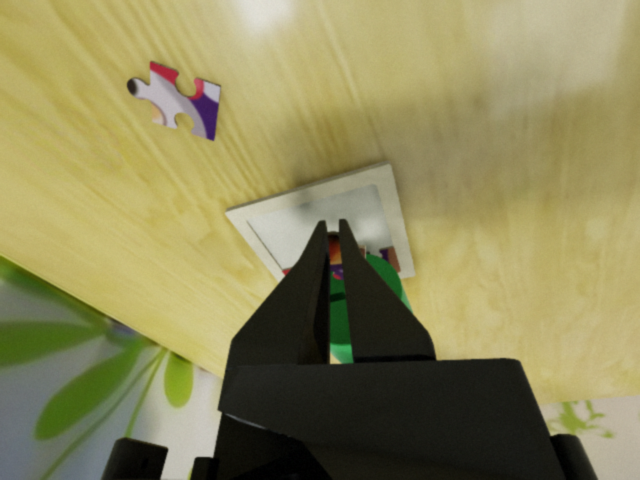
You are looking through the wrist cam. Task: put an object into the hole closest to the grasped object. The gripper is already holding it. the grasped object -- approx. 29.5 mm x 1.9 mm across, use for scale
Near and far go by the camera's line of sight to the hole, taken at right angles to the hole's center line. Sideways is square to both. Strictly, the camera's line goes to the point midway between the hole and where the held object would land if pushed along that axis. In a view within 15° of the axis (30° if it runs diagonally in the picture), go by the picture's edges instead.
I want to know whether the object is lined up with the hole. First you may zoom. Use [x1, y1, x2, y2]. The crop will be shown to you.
[240, 180, 390, 330]
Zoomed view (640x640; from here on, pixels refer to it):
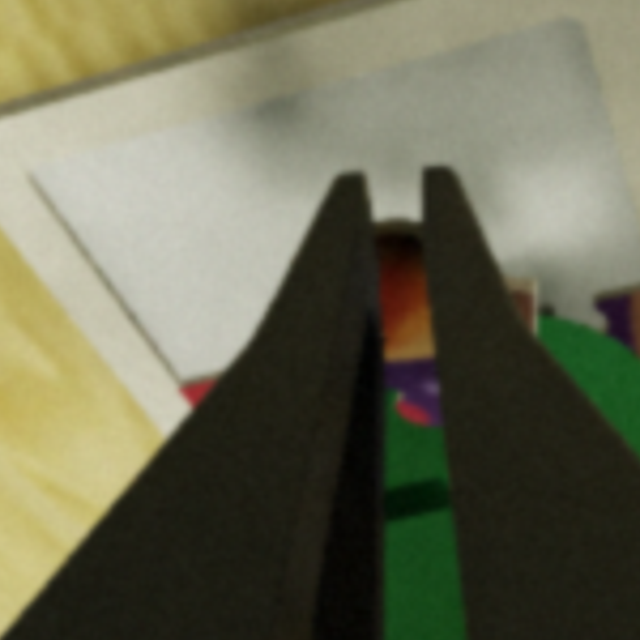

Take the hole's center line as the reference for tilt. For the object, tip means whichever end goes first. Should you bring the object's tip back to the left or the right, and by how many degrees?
The right, 9.6°

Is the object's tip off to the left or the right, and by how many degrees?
The left, 9.6°

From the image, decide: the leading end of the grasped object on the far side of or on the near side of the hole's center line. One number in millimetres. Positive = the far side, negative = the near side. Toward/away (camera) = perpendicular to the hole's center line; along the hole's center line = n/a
4

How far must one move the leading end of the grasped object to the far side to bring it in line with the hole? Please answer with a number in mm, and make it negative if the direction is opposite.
-4

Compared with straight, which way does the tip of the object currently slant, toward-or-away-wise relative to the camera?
Away from the camera

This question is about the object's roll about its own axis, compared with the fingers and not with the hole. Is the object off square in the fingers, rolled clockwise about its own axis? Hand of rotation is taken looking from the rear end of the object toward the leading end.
yes

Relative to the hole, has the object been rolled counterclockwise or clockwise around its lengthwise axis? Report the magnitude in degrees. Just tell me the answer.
clockwise, 12.5 degrees
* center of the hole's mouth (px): [464, 488]
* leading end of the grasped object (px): [433, 420]
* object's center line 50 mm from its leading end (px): [401, 227]
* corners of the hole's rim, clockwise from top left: [360, 494], [572, 446], [576, 480], [360, 528]
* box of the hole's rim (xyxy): [360, 446, 576, 528]
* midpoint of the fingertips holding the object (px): [399, 205]
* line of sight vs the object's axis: 25.7 degrees
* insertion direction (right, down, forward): [0.39, 0.64, 0.66]
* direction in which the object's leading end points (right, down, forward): [0.13, 0.54, 0.83]
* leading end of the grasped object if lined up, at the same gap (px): [437, 445]
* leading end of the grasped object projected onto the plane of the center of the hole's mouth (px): [460, 462]
